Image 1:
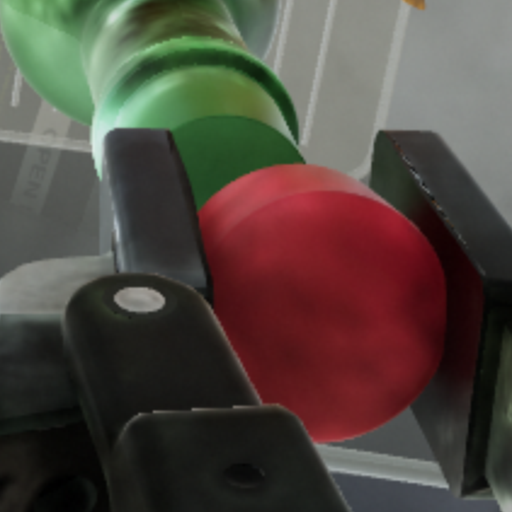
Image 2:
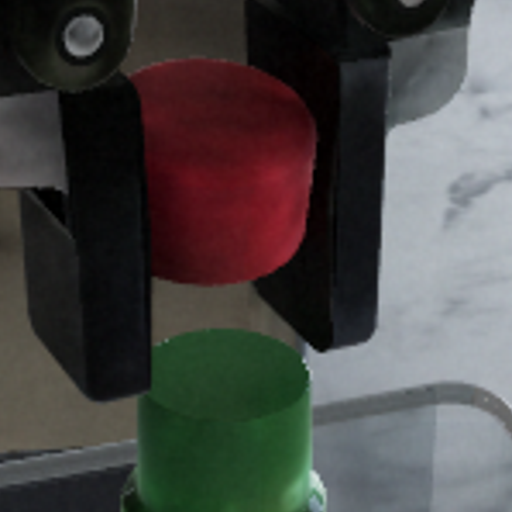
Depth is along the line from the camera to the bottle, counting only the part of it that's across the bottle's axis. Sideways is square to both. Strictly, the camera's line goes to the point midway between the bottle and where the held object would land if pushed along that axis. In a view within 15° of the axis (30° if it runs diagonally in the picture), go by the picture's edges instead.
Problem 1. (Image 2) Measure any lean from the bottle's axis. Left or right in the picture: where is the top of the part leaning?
Right

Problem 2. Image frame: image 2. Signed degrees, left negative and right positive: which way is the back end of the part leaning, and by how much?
+3°

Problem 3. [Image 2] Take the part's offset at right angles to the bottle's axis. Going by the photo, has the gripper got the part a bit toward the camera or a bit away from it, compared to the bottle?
A bit toward the camera, 2 mm.

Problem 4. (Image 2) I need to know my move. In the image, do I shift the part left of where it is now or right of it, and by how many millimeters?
Right of it, 3 mm

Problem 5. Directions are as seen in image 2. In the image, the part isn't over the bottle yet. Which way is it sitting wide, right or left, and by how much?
Left, 3 mm

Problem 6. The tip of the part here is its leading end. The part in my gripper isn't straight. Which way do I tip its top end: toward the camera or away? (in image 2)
Away from the camera.

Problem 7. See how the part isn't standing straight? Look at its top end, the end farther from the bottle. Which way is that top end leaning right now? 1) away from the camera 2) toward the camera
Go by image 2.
2
